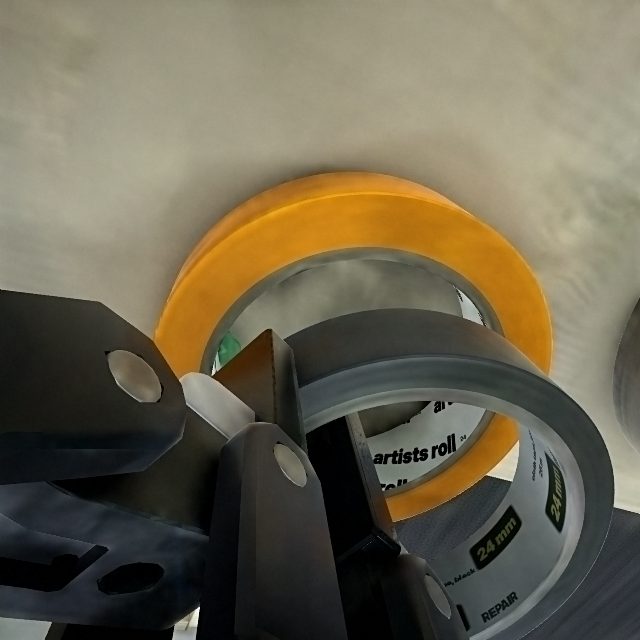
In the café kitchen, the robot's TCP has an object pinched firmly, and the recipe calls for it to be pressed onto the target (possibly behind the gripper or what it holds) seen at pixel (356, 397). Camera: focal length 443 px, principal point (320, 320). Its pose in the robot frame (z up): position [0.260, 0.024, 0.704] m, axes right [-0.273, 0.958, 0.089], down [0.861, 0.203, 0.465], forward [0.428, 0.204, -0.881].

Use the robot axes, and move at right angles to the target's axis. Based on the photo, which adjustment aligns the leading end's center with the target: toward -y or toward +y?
-y
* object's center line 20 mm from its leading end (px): (399, 534)
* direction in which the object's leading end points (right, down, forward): [-0.08, -0.38, 0.92]

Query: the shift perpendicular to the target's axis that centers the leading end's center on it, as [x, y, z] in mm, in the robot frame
[-15.8, -10.4, 0.0]

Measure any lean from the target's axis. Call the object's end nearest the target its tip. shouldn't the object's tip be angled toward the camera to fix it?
yes

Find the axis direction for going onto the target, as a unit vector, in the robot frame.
[0.00, 0.00, -1.00]
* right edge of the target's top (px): (555, 345)
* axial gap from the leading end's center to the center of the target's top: 9.3 mm
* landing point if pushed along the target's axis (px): (373, 447)
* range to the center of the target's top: 11.9 cm
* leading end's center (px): (380, 472)

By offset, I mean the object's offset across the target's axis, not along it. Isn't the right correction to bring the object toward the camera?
Yes

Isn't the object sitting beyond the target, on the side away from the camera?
Yes
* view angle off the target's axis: 39.0°

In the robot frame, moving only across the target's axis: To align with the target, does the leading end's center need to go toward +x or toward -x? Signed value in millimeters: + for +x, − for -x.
-15.8
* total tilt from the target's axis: 5.2°
